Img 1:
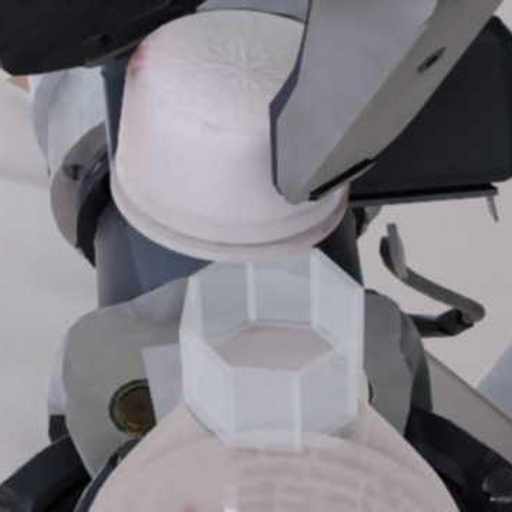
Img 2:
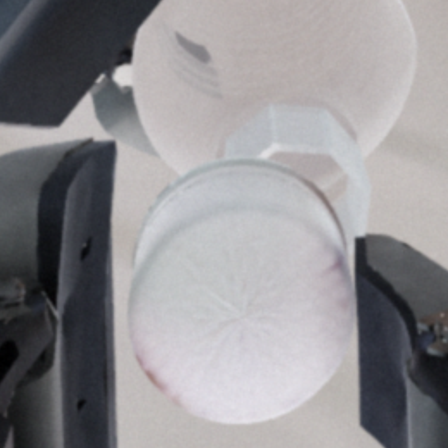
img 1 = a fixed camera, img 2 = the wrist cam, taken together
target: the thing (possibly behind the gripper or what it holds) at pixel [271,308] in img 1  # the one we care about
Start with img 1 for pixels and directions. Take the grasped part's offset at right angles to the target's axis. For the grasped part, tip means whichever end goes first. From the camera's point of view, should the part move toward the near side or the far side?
Toward the near side.
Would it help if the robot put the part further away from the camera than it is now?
No
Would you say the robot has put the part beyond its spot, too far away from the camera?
Yes
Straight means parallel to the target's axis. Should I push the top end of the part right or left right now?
Left
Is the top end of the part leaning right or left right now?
Right
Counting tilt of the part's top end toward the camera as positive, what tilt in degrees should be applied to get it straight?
5.7°
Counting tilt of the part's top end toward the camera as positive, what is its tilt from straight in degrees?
-5.7°
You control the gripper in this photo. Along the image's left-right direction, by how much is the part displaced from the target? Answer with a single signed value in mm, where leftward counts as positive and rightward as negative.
+5.4 mm
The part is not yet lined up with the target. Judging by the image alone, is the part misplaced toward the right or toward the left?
Toward the left
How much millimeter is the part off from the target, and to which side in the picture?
5.4 mm to the left
